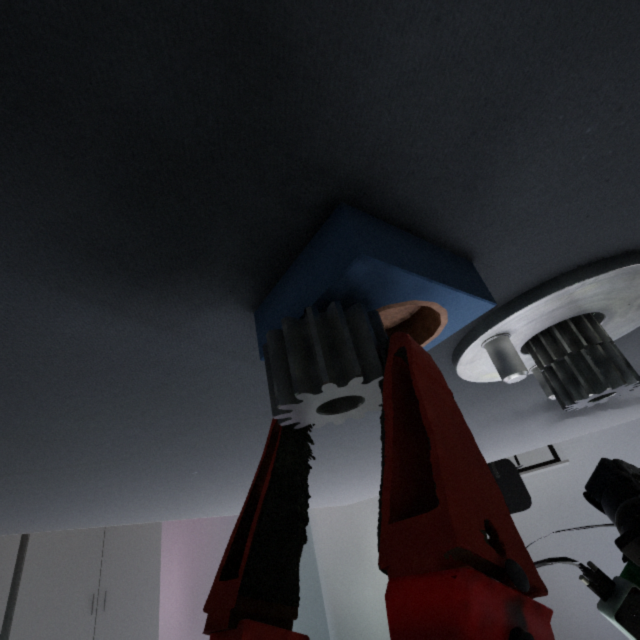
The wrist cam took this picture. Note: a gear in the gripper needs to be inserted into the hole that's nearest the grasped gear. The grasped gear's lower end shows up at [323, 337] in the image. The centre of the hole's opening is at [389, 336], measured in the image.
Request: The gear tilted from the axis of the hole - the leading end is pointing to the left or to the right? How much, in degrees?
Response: 0°
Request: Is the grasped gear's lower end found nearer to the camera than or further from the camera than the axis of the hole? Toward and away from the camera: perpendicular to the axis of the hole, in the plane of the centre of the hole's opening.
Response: nearer
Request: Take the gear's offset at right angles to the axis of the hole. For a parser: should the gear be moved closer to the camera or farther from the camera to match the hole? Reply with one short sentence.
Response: It should be moved farther from the camera.
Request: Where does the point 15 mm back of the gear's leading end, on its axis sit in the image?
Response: [333, 376]
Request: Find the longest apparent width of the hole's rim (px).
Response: 107
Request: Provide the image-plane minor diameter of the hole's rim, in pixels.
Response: 47
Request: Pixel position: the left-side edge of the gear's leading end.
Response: [266, 354]
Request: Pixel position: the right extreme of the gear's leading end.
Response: [382, 318]
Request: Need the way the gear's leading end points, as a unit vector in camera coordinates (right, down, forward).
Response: [-0.21, -0.82, 0.53]
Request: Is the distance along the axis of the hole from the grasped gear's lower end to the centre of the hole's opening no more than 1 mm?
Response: no
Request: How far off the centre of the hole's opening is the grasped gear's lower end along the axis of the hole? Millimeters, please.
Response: 4.7 mm
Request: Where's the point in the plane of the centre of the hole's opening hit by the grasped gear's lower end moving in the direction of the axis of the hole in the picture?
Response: [320, 325]
